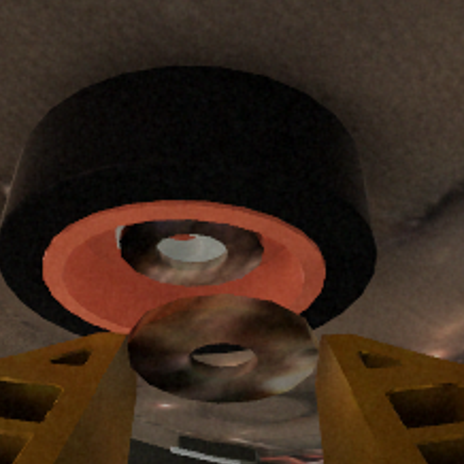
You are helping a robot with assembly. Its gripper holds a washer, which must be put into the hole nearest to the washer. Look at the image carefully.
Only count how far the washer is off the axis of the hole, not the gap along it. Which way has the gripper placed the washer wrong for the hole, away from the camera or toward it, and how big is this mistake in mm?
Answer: Toward the camera, 6.0 mm.
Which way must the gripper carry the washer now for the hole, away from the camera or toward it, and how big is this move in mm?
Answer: Away from the camera, 6.0 mm.
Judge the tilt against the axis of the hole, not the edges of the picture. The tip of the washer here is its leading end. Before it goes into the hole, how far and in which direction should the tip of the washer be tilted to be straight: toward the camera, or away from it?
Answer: 11° toward the camera
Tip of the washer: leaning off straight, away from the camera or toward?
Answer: Away
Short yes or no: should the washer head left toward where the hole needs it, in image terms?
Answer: Yes
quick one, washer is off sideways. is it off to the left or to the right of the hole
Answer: to the right
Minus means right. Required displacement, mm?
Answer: 7.2 mm
